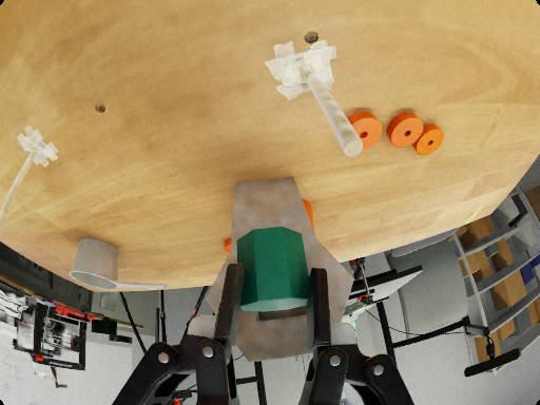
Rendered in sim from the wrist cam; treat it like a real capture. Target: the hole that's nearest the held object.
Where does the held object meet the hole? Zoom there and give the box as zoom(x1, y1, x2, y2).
zoom(220, 220, 350, 350)
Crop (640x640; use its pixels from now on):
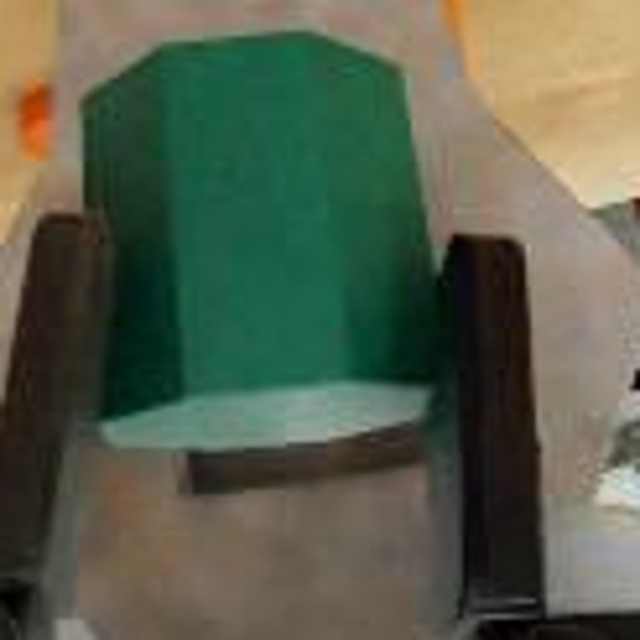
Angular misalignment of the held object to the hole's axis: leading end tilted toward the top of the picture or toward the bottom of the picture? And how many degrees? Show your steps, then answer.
Leading end at x=263, y=300
30 mm back along its center line: x=251, y=227
If it were straight, that would be at x=251, y=225
The difference has a component of 2.0 px toward the bottom of the picture
At about 8.95 px/mm, that's 2.0 / 8.95 = 0.2 mm
Its tail end leans asin(0.2 / 30) = 0° that way
So: 0 degrees
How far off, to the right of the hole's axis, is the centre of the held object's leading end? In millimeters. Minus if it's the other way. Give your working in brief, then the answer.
Leading end at x=263, y=300, hole at x=296, y=350
Gap along the axis ≈ 29.2 mm
Pushed straight in, it lands at x=271, y=350
Its miss has a component of 25.9 px left
Scale that way ≈ 6.59 px/mm
Offset = 25.9 / 6.59 = 3.9 mm
So: -3.9
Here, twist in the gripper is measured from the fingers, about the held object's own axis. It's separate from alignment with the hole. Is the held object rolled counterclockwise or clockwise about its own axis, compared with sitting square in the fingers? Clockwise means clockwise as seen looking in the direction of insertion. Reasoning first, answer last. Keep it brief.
Across its leading end, its midline runs from x=192, y=307 to x=334, y=293
Square in the fingers, that would run from x=192, y=297 to x=335, y=303
So it's rolled about 9° counterclockwise
So: counterclockwise
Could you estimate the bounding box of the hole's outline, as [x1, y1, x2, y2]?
[152, 207, 452, 498]
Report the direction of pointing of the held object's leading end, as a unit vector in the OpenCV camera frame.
[0.06, 0.57, 0.82]
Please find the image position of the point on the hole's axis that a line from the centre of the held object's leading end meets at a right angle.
x=293, y=300
